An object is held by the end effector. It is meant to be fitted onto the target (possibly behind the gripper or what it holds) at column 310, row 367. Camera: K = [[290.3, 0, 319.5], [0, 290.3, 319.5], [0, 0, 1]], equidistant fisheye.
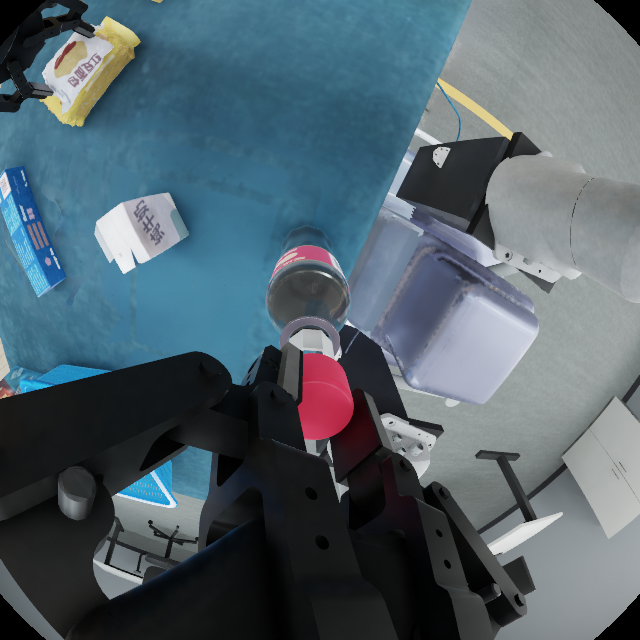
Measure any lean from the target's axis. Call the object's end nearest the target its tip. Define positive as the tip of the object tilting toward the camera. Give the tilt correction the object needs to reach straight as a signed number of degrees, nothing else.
10

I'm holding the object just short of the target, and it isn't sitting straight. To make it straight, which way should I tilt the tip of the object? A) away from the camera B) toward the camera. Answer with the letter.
B

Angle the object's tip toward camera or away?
toward

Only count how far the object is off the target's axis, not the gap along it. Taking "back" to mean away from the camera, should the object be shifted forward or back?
back

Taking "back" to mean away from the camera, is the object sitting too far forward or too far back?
too far forward

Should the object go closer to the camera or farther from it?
Farther
